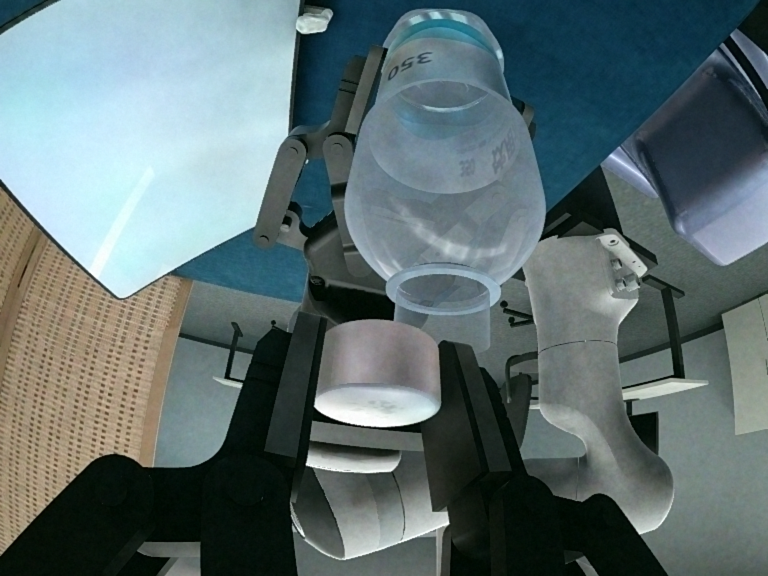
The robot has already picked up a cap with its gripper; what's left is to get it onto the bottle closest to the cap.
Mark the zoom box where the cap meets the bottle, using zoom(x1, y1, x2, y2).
zoom(200, 160, 590, 550)
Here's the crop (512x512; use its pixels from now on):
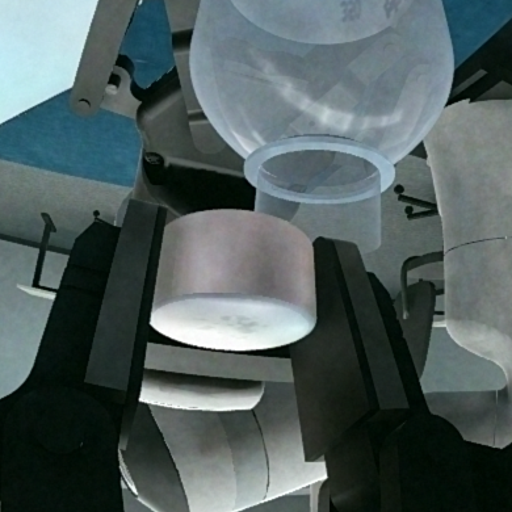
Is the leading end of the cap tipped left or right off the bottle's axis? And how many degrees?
left, 5°
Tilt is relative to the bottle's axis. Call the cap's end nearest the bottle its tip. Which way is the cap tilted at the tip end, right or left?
Left
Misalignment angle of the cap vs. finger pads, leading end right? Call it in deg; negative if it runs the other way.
0
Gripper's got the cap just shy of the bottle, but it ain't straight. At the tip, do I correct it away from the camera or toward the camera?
Toward
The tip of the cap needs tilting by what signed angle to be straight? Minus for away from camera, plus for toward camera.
+16°
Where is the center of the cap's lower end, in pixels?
(233, 253)
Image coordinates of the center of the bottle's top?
(319, 178)
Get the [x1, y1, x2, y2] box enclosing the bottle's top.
[244, 142, 395, 204]
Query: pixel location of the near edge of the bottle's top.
(328, 142)
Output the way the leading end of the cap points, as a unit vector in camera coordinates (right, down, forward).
[0.04, -0.77, 0.64]
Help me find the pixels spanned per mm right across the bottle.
4.9
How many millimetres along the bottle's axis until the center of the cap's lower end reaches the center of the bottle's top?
17.2 mm
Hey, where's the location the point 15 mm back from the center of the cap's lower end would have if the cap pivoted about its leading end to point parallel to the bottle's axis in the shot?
(224, 331)
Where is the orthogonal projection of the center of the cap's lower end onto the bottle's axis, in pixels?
(315, 260)
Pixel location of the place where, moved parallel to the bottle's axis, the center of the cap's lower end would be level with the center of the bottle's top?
(243, 170)
